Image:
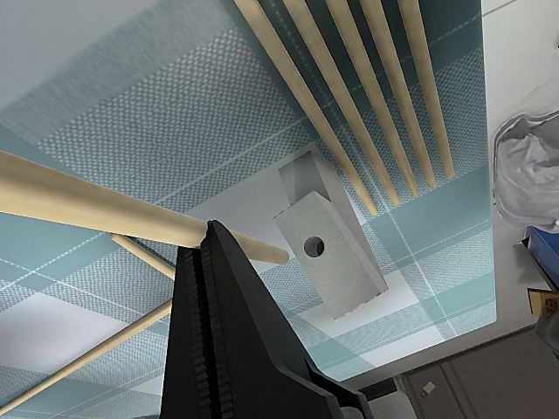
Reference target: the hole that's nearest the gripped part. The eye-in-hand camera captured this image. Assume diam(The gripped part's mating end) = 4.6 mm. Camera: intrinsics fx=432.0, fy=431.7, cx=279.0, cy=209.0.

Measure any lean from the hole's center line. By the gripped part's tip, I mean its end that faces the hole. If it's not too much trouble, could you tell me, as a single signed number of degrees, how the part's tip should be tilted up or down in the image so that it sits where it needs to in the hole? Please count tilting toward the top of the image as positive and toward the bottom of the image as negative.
+3.6°
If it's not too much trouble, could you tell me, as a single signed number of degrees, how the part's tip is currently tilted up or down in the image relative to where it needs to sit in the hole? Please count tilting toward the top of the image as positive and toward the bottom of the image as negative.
-3.6°
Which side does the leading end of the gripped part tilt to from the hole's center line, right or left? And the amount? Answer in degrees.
Right, 1.4 deg
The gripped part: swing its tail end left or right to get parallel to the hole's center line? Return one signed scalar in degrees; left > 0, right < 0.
-1.4
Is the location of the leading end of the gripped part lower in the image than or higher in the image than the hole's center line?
Lower
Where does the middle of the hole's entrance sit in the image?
(314, 246)
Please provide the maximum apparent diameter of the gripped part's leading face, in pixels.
15 px
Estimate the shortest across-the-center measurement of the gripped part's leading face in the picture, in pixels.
14 px
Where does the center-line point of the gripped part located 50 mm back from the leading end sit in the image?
(181, 230)
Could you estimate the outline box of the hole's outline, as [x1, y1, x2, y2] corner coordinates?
[303, 236, 324, 257]
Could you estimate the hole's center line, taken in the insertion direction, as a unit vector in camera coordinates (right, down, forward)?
[0.32, 0.13, 0.94]
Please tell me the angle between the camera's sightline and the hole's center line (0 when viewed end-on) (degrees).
14.2 deg
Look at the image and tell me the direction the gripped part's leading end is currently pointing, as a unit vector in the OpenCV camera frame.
[0.34, 0.19, 0.92]
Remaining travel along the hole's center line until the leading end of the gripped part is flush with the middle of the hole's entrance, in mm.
Hard to tell when looking along the axis: about 11 to 25 mm. A side view would settle it.
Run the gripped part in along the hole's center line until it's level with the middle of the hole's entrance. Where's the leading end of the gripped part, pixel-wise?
(300, 258)
